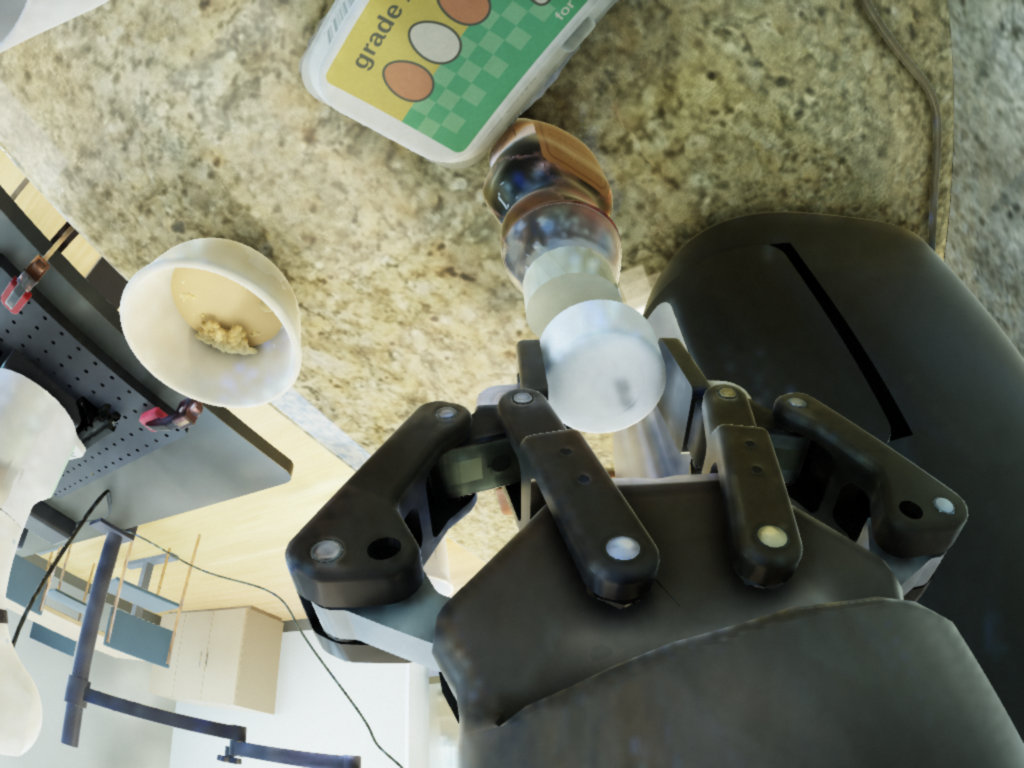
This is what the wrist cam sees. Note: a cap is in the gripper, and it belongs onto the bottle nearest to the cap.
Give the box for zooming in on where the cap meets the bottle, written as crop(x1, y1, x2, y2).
crop(500, 220, 700, 420)
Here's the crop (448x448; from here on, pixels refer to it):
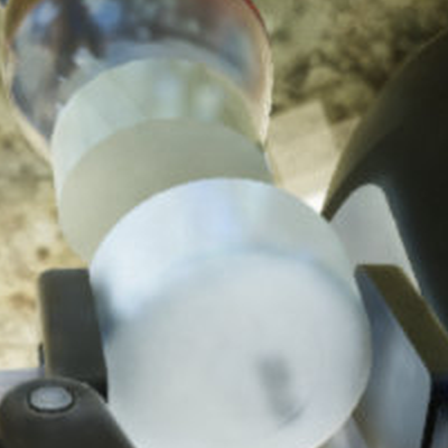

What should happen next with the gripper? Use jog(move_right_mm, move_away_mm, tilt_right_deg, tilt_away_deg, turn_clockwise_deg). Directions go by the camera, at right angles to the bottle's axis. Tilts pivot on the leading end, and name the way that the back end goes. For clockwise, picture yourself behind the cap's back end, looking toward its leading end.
jog(-4.7, -3.3, 0, 15, 0)
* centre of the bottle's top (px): (166, 205)
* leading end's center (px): (218, 300)
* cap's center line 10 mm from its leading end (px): (227, 336)
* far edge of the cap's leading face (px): (240, 407)
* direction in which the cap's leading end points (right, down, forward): [0.01, -0.55, 0.83]
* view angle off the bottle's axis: 42°
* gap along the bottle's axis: 20 mm
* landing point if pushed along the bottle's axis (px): (197, 214)
